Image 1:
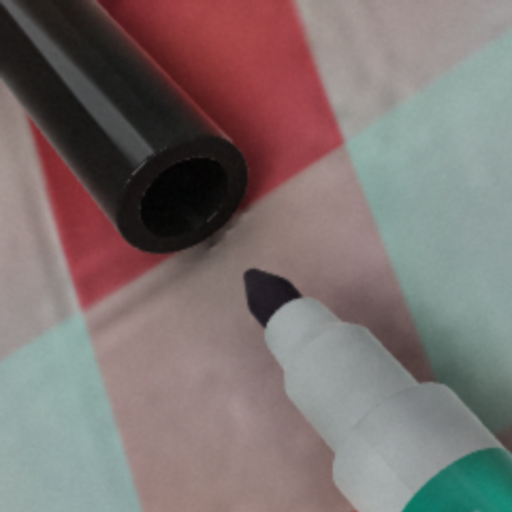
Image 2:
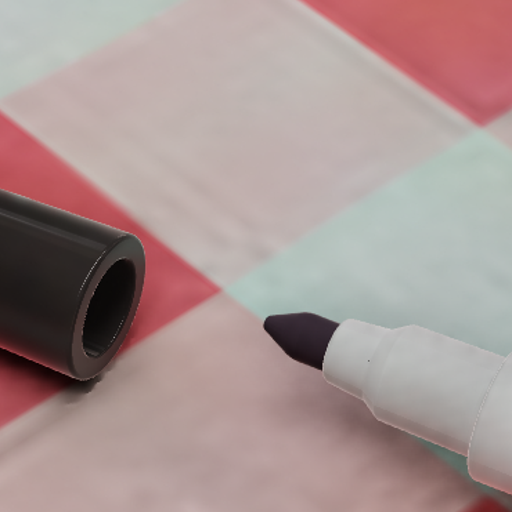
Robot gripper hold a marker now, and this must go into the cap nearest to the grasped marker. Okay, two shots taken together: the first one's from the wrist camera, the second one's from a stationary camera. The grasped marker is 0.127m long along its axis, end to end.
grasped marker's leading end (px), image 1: (248, 272)
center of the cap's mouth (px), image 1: (185, 198)
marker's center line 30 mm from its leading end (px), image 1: (415, 461)
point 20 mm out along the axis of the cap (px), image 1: (281, 309)
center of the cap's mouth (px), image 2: (109, 308)
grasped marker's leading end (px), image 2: (265, 321)
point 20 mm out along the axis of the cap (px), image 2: (278, 373)
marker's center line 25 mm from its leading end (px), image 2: (485, 406)
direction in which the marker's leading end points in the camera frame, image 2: [-0.91, -0.36, 0.21]
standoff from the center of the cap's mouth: 18 mm
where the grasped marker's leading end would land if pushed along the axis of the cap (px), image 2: (115, 264)
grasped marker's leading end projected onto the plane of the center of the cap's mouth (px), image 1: (163, 173)
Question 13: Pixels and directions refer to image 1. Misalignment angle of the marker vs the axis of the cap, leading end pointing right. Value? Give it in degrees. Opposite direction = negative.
-1
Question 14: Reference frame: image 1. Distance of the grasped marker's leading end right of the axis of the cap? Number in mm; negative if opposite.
0
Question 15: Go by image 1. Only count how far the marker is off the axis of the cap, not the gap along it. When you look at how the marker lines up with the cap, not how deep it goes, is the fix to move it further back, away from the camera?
Yes
